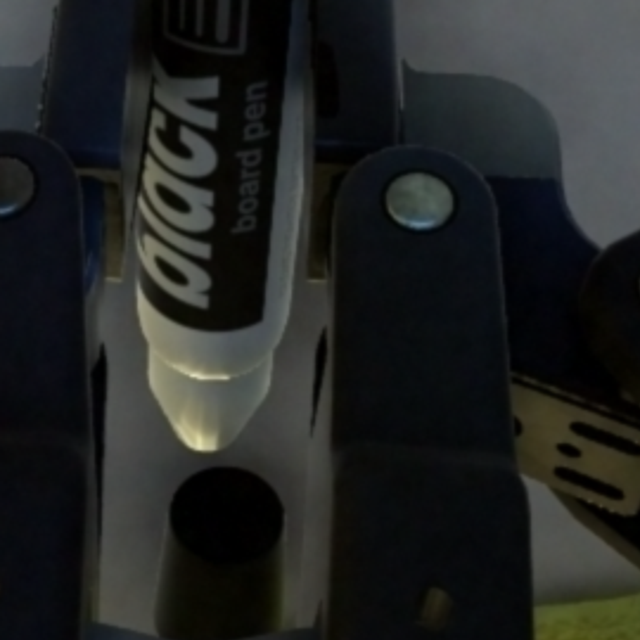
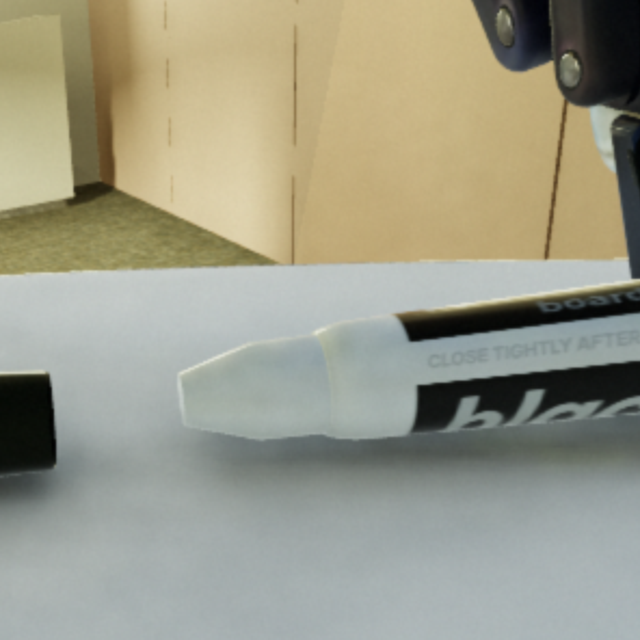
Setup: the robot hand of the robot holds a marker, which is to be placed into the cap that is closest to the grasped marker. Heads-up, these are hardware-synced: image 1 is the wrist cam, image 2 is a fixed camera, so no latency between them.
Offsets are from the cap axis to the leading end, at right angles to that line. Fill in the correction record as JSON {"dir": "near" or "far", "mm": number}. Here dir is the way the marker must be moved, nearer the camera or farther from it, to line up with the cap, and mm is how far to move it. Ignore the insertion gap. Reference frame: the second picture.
{"dir": "near", "mm": 3.0}

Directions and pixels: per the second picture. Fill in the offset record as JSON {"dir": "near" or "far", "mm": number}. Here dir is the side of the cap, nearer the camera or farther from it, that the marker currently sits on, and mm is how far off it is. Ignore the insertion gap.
{"dir": "far", "mm": 3.0}

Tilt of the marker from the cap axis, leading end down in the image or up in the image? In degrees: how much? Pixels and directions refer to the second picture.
2 degrees down

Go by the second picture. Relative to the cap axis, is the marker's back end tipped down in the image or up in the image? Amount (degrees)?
2 degrees up

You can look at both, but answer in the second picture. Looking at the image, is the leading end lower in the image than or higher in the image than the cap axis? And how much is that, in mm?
1.7 mm higher

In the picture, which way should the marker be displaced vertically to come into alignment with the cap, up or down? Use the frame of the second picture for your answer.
Down

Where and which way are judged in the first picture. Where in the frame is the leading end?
(206, 423)

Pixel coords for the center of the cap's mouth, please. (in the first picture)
(226, 515)

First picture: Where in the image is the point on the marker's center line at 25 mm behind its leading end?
(213, 290)

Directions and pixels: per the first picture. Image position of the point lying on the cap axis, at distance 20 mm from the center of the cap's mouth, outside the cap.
(235, 418)

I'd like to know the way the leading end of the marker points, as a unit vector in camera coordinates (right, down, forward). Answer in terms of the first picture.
[-0.02, 0.76, 0.65]

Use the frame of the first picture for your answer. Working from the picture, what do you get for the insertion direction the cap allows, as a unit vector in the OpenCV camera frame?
[-0.03, 0.78, 0.62]

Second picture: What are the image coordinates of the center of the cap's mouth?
(50, 420)

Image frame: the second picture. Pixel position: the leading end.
(181, 399)

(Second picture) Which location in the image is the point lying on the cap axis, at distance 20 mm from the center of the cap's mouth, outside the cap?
(189, 410)

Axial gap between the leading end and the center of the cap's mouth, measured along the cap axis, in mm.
19.2 mm

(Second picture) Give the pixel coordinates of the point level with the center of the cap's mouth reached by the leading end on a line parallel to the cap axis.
(50, 409)

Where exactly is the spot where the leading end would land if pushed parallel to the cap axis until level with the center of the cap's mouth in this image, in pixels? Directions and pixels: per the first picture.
(200, 516)
